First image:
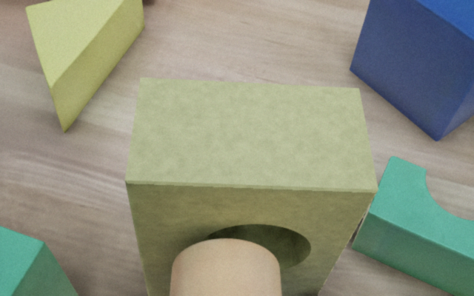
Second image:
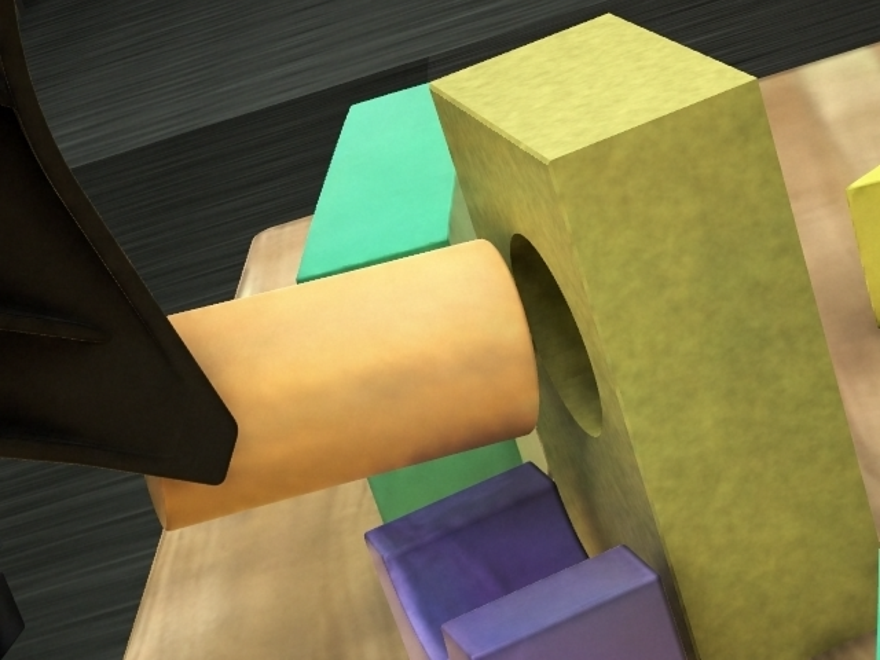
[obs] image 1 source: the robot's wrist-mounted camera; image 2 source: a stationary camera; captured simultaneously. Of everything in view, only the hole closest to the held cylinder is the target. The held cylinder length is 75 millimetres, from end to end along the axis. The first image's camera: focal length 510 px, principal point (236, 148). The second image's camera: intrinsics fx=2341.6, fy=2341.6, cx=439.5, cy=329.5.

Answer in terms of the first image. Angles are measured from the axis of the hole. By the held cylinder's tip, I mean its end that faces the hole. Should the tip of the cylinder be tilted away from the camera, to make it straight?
No
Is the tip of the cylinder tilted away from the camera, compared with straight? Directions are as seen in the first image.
Yes
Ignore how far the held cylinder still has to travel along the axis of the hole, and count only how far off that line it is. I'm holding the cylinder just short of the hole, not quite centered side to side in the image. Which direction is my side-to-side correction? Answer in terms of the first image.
Rightward.
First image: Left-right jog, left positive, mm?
-10.3 mm
